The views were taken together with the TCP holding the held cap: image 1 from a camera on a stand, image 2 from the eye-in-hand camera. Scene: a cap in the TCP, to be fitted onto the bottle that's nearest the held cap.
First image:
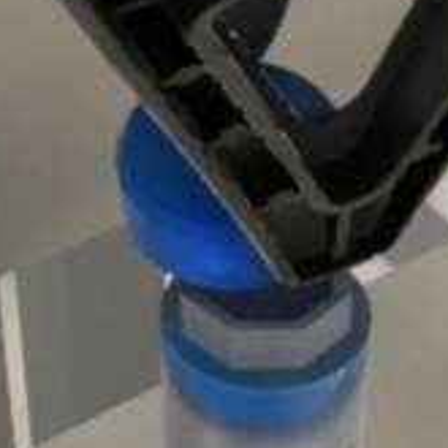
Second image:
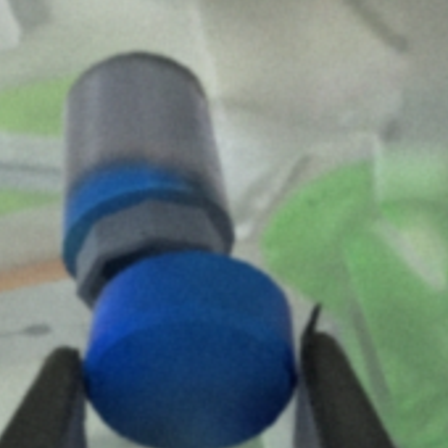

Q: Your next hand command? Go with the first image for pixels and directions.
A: Tilt the cap's tail end 3° to the right and 11° further from the camera, pivoting on its leading end. Shift the cap 3.5 mm to the right and 3.2 mm nearer to the camera. Then guide it straight on.
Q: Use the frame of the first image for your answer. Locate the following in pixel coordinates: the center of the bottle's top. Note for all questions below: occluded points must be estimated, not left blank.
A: (265, 268)
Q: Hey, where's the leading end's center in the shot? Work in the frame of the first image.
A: (236, 195)
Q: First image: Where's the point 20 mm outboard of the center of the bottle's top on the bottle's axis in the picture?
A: (270, 130)
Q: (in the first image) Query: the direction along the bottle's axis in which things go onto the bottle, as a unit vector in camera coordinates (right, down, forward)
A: [-0.03, 0.80, 0.59]
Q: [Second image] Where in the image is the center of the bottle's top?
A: (153, 286)
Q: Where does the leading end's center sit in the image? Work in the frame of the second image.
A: (192, 325)
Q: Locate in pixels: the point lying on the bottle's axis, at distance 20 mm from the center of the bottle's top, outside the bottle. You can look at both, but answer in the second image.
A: (168, 426)
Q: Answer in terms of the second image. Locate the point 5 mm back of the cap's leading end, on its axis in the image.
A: (191, 357)
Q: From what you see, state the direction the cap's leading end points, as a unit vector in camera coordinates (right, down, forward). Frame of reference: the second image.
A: [-0.04, -0.50, 0.87]
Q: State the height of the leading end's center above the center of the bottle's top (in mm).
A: 8.1 mm
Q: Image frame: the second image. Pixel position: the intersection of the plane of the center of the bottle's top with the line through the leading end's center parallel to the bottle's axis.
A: (185, 274)
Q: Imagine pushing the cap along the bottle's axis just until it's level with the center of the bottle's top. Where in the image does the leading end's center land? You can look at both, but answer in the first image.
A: (235, 248)
